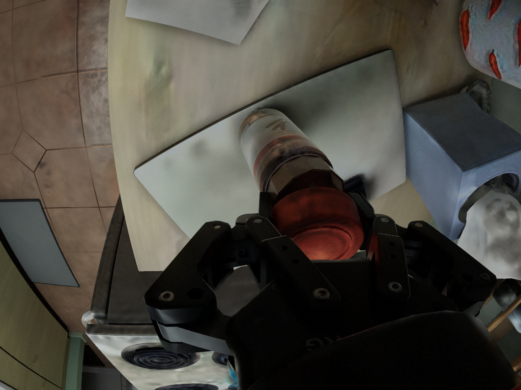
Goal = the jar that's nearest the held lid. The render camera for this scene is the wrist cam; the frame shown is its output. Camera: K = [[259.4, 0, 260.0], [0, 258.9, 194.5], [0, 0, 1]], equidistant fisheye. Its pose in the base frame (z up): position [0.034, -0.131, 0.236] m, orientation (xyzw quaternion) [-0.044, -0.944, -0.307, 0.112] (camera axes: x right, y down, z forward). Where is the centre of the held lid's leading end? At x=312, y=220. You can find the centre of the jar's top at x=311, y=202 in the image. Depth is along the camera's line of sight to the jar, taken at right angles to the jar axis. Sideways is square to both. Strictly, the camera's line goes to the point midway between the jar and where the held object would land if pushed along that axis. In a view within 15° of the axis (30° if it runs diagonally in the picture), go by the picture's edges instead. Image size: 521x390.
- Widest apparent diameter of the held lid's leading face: 91 px
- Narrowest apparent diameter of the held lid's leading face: 59 px
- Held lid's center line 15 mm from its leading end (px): x=316, y=240
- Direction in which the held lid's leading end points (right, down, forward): [0.00, -0.69, 0.72]
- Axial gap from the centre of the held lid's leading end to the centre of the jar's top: 10 mm
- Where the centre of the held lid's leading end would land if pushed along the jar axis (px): x=306, y=210
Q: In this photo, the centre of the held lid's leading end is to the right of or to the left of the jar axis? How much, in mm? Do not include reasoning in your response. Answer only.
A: 5 mm left
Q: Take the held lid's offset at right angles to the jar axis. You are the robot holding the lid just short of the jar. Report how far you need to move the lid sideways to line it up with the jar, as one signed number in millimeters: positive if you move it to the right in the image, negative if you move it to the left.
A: +5 mm
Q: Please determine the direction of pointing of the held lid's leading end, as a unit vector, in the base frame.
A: [-0.24, -0.13, -0.96]
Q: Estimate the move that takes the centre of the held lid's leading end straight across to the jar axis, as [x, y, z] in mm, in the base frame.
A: [-2.3, -5.7, 0.0]
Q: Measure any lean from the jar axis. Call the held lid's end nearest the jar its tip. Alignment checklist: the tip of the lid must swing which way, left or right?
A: left
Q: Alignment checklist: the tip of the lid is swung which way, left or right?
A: right
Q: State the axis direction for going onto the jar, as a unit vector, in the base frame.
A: [0.00, 0.00, -1.00]
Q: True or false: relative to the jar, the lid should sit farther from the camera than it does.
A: False
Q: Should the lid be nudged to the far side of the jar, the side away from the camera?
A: No
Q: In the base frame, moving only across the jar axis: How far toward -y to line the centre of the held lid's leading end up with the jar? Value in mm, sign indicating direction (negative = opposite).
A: +6
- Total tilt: 15.6 degrees
